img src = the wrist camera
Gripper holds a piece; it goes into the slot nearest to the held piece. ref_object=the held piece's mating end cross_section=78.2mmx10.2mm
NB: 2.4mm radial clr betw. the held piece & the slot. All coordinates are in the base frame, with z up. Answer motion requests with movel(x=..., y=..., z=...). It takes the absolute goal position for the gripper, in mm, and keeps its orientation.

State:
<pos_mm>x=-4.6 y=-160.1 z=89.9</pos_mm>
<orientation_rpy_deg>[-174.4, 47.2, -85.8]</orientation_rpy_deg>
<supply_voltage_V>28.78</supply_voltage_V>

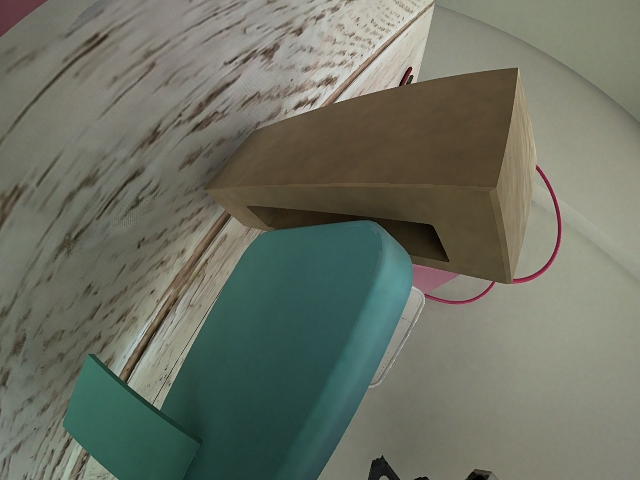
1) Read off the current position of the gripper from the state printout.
x=-4.6 y=-160.1 z=89.9

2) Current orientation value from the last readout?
[-174.4, 47.2, -85.8]
